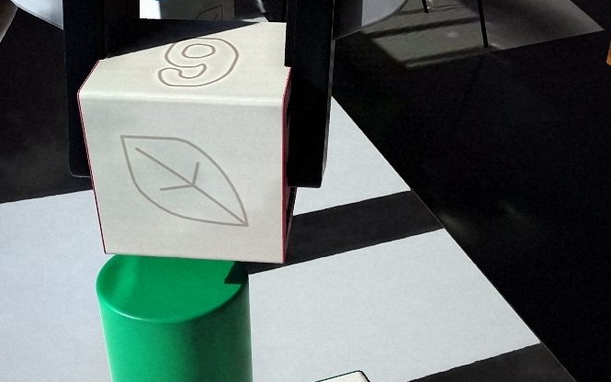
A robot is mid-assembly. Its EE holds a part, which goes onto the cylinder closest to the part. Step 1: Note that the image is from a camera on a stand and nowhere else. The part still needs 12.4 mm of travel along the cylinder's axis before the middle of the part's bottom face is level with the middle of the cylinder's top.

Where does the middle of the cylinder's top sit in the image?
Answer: (172, 273)

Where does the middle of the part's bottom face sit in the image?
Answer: (209, 211)

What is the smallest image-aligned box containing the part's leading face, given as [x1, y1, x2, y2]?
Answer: [104, 165, 300, 266]

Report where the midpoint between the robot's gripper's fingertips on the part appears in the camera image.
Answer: (206, 172)

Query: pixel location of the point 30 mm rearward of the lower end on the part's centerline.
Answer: (198, 54)

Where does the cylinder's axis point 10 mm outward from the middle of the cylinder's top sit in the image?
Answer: (168, 227)

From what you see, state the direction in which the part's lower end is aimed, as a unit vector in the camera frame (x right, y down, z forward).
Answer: [0.01, 0.78, 0.63]

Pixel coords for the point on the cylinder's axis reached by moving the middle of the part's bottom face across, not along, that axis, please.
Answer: (166, 215)

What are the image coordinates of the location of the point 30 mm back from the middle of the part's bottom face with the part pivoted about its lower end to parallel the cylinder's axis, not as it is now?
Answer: (198, 48)

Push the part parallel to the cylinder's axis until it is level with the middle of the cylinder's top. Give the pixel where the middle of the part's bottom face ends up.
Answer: (212, 269)

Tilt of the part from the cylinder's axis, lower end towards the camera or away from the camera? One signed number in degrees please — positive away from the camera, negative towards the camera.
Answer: 5

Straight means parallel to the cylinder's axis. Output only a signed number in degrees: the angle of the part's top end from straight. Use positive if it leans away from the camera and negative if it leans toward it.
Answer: -5

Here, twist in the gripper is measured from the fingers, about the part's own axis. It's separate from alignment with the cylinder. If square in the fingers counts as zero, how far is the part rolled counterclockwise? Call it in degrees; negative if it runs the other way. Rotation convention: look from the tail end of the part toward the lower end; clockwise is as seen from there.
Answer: 0

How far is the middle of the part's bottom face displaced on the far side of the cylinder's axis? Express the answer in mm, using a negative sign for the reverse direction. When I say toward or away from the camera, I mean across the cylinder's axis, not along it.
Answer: 0

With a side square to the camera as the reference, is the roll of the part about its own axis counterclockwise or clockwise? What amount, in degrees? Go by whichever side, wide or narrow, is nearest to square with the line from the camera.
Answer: Clockwise, 12°
